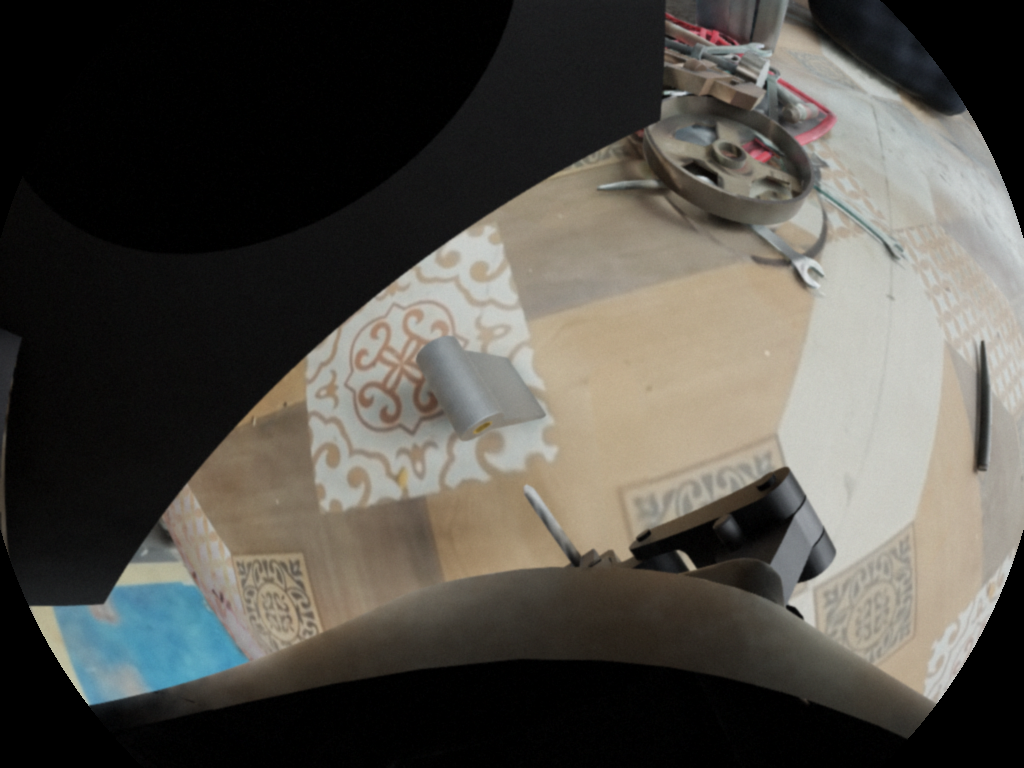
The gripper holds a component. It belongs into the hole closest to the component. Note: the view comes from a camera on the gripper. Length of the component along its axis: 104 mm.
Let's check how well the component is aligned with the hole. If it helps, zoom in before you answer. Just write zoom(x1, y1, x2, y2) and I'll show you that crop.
zoom(430, 350, 630, 550)
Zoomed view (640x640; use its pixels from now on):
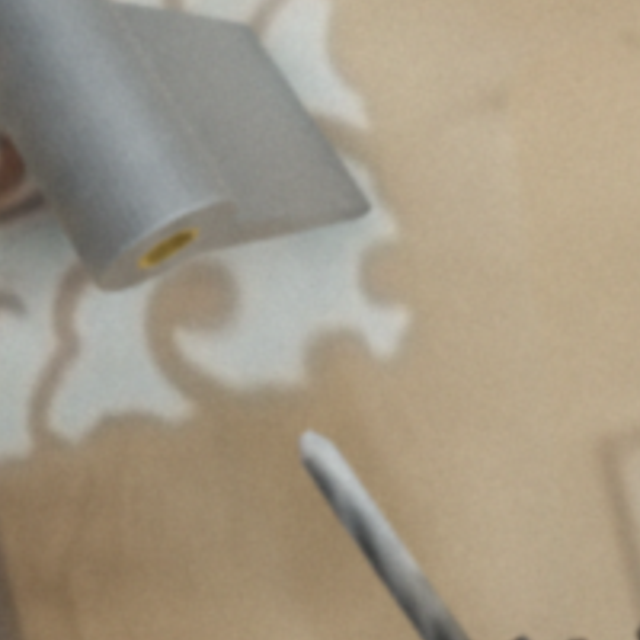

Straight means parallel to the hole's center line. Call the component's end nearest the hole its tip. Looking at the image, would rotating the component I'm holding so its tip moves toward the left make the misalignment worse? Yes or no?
Yes

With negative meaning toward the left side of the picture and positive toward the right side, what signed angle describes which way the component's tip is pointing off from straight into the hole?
-2°

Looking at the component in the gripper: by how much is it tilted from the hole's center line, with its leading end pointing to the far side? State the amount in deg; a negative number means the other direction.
-3

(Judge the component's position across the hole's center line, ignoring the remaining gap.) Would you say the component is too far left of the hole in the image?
No

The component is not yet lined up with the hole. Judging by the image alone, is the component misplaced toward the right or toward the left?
Toward the right

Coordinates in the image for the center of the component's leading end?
[303, 434]

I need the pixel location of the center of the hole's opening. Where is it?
[168, 248]

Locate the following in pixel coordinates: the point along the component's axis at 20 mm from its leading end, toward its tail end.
[385, 552]

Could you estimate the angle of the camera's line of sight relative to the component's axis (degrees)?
89

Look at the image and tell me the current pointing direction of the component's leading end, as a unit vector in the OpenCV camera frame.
[-0.55, -0.79, 0.26]

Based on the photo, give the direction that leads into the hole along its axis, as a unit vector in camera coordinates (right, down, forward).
[-0.53, -0.79, 0.31]

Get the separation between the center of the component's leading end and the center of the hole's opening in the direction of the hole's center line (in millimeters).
32.7

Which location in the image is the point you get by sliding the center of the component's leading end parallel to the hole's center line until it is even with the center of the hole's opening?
[181, 239]
